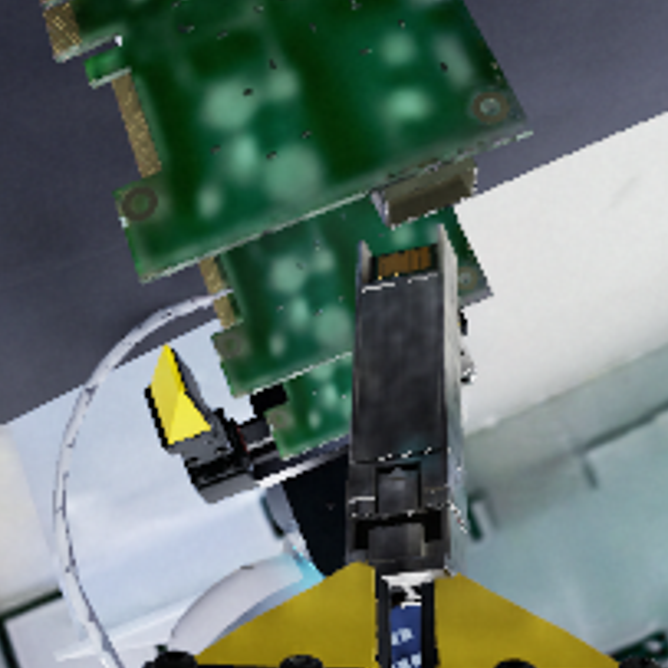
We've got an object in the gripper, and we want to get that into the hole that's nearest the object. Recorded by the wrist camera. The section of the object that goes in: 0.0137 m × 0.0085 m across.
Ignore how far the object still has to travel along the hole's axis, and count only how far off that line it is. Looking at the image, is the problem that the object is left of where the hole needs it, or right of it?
It's left of it.
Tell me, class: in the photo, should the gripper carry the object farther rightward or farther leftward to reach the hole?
It should carry it farther rightward.
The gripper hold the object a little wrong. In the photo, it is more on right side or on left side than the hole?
Left side
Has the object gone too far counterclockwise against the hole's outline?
Yes
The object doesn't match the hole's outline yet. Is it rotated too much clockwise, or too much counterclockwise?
It's rotated too much counterclockwise.
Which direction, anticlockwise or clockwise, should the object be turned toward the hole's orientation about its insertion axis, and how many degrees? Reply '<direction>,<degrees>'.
clockwise,12
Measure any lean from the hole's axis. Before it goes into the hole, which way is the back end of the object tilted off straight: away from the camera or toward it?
The back end is tilted 24° toward the camera.
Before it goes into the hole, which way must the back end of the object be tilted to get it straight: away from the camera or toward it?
The back end must be tilted 24° away from the camera.
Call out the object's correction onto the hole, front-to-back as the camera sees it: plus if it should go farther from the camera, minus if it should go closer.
-3.2 mm
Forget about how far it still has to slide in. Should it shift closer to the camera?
Yes
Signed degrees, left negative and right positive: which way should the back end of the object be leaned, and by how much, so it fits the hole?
+17°
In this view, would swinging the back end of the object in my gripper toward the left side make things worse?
Yes
